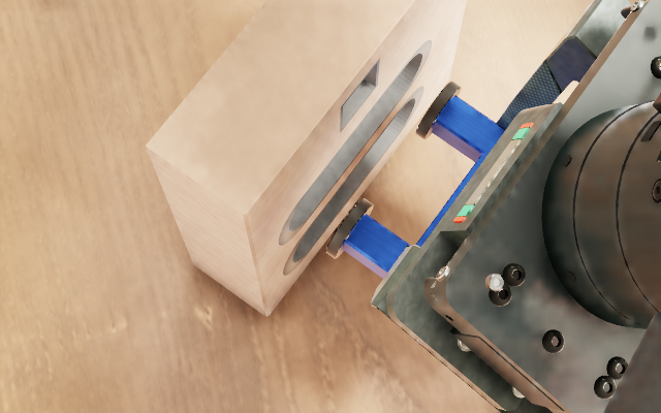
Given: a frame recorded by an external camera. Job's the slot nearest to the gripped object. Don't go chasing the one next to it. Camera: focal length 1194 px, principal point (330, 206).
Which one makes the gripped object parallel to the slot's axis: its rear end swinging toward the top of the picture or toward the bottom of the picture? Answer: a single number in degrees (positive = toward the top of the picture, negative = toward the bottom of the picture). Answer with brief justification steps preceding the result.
Leading end at (389, 165)
20 mm back along its center line: (438, 199)
If it were straight, that would be at (438, 198)
The difference has a component of 1.0 px toward the bottom of the picture
At about 3.0 px/mm, that's 1.0 / 3.0 = 0.3 mm
Its rear end leans asin(0.3 / 20) = 1° that way, so its leading end points toward the top of the picture
Final answer: 1
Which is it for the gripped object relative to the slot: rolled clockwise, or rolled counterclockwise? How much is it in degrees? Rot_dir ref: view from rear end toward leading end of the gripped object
1° counterclockwise
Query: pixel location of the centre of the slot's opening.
(357, 141)
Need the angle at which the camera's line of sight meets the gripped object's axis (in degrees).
84
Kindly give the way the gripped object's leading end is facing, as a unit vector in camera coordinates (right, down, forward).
[-0.81, -0.57, 0.13]
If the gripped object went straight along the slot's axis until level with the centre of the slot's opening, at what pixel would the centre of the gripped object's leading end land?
(356, 142)
